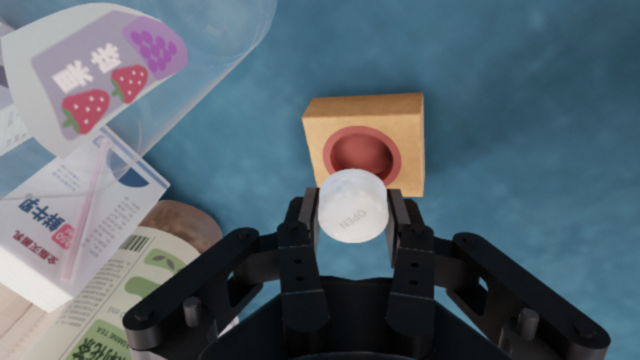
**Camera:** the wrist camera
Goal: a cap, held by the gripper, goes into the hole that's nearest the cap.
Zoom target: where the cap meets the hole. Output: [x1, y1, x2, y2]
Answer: [300, 130, 430, 260]
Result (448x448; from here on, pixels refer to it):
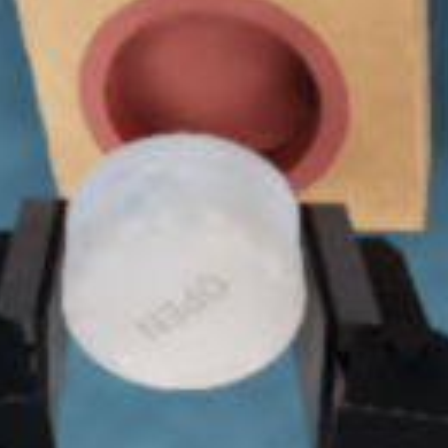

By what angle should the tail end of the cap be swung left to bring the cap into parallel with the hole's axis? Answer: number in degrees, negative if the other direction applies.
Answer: 10.5

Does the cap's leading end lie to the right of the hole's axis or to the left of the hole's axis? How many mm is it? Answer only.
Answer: right, 1.0 mm

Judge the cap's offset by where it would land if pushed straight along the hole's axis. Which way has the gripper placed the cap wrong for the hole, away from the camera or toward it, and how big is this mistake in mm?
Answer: Away from the camera, 2.5 mm.

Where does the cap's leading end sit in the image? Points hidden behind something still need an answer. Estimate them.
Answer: (181, 227)

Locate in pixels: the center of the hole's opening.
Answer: (210, 104)

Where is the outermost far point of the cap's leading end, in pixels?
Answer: (158, 311)

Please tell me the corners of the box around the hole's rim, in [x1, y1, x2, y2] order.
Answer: [103, 10, 320, 191]

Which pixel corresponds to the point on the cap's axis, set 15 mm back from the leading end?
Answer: (182, 298)

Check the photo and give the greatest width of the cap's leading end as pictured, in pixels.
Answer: 234 px

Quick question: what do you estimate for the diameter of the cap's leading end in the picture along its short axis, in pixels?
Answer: 180 px

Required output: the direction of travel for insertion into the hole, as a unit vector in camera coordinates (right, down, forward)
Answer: [0.25, -0.61, 0.76]

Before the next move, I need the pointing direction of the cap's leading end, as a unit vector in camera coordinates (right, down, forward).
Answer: [0.06, -0.60, 0.80]

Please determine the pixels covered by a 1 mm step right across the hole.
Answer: 6.4

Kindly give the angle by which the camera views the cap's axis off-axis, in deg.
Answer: 39.3 deg

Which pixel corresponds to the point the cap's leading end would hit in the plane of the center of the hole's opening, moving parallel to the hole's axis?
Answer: (213, 118)

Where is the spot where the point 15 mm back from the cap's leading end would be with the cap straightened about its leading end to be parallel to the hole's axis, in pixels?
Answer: (161, 298)

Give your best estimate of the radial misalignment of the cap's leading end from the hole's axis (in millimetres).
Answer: 2.7 mm
